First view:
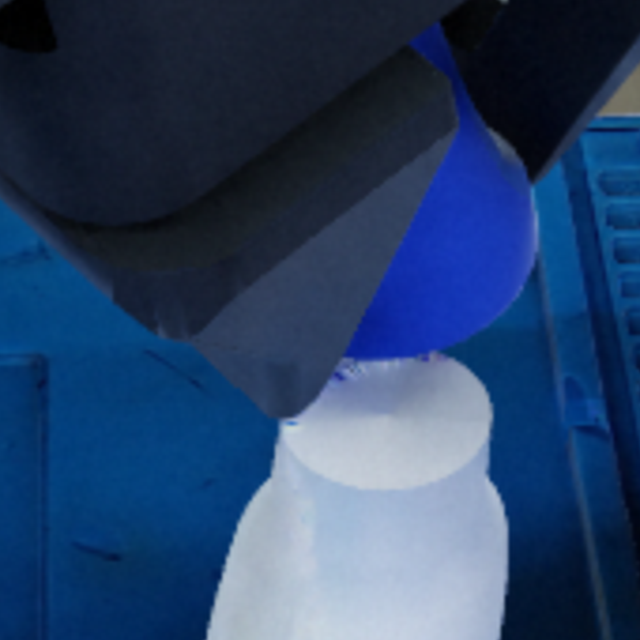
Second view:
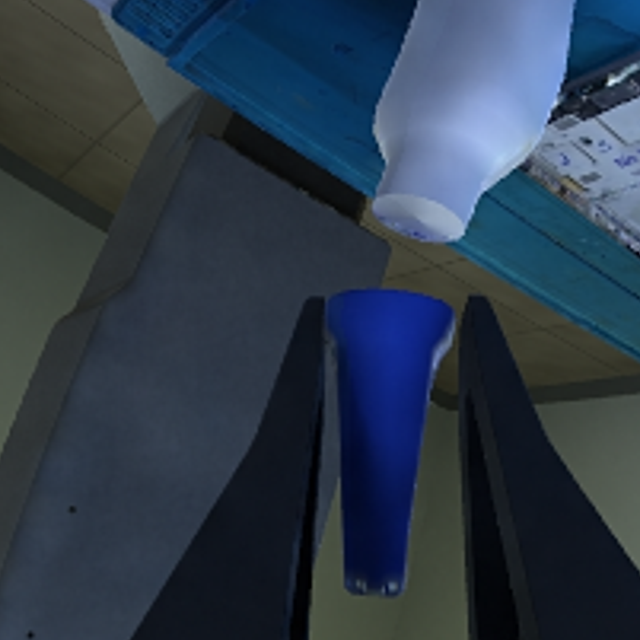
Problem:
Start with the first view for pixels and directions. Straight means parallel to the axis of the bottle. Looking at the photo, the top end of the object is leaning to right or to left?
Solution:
left
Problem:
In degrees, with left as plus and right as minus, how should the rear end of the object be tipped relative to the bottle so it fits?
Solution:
-10°
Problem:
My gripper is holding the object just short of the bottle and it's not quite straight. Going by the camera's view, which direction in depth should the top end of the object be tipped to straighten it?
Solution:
Away from the camera
